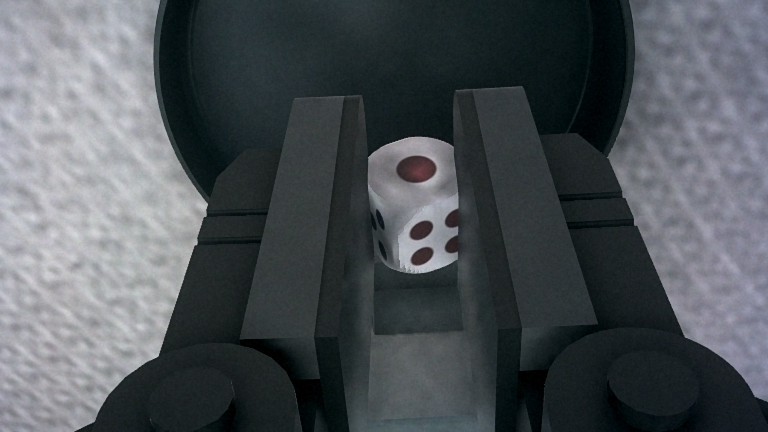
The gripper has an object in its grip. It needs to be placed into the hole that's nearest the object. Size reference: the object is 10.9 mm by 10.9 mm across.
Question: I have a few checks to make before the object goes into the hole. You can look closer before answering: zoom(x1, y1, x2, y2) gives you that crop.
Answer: zoom(180, 12, 600, 432)
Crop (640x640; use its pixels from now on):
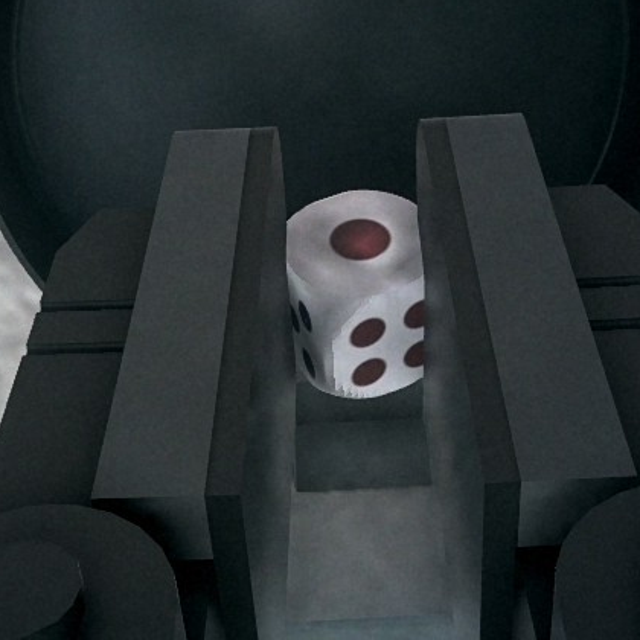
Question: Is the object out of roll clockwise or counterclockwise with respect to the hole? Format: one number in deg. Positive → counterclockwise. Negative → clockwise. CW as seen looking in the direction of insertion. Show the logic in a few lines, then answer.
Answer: Across its leading end, its midline runs from [298, 368] to [427, 321]
Matched to the hole, that would run from [292, 348] to [435, 340]
So it's rolled about 21° counterclockwise
So: 21
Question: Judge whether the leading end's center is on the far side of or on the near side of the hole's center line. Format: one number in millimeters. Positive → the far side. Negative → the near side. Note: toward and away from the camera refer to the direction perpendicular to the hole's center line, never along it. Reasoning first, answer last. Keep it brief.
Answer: Leading end at [363, 344], hole at [362, 431]
Gap along the axis ≈ 19.7 mm
Pushed straight in, it lands at [368, 493]
Its miss has a component of 62.3 px to the near side
Scale that way ≈ 9.07 px/mm
Offset = 62.3 / 9.07 = 6.9 mm
So: -6.9
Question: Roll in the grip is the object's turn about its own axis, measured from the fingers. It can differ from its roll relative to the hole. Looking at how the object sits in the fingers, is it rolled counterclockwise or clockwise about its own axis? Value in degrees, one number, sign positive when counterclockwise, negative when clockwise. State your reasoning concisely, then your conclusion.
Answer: Across its leading end, its midline runs from [298, 368] to [427, 321]
Square in the fingers, that would run from [292, 347] to [435, 341]
So it's rolled about 23° counterclockwise
So: 23
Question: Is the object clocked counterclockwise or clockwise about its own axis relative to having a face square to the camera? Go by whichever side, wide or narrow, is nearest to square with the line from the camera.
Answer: Counterclockwise
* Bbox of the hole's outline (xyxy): [290, 374, 439, 493]
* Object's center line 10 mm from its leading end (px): [360, 249]
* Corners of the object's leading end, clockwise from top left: [270, 320], [396, 277], [461, 369], [327, 418]
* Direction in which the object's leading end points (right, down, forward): [0.05, 0.69, 0.72]
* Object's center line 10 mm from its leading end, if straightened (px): [361, 250]
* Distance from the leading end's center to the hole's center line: 6.9 mm
